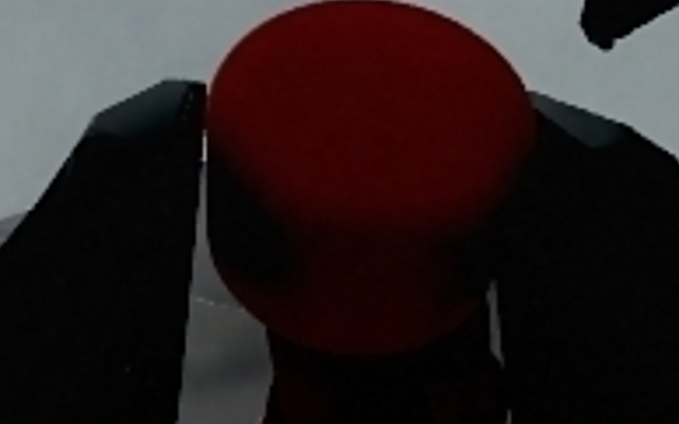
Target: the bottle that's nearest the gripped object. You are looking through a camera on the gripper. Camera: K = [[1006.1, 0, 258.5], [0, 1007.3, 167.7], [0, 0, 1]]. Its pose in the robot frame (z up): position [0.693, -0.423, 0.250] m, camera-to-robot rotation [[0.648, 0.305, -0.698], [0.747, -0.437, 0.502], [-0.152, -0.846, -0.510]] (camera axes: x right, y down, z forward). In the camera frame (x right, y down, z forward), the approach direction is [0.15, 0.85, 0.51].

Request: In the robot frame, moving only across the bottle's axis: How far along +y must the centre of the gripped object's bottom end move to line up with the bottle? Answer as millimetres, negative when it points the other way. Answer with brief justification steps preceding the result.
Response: Move right ≈ 1.7 mm, along [0.67, 0.74, 0.00]
Move to the far side ≈ -0.5 mm, along [-0.74, 0.67, 0.00]
y: 1.7 × 0.74 + -0.5 × 0.67 = 0.9 mm
Final answer: 0.9

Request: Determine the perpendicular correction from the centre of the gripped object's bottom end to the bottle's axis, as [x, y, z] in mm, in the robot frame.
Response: [1.5, 1.0, 0.0]

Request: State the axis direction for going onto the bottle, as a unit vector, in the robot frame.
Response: [0.00, 0.00, -1.00]

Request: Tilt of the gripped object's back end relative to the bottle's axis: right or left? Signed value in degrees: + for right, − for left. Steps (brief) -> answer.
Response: Bottom at (351, 230)
20 mm back along its center line: (373, 96)
If it were straight, that would be at (329, 58)
The difference has a component of 38.1 px right
At about 10.85 px/mm, that's 38.1 / 10.85 = 3.5 mm
Its back end leans asin(3.5 / 20) = 10° that way, so its bottom points left
Final answer: 10

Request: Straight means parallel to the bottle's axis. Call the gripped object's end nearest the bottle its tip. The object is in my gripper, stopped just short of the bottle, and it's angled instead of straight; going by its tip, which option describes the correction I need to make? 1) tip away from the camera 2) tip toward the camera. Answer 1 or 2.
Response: 2

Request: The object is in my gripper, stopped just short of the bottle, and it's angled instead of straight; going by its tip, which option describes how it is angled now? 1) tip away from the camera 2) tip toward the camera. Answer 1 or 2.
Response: 1

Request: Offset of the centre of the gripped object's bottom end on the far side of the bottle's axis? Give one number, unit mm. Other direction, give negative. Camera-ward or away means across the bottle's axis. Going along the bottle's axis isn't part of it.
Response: 0.5
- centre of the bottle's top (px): (375, 288)
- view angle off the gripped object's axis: 38°
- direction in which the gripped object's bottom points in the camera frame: [-0.03, 0.65, 0.76]
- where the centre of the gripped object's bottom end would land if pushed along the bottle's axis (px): (359, 287)
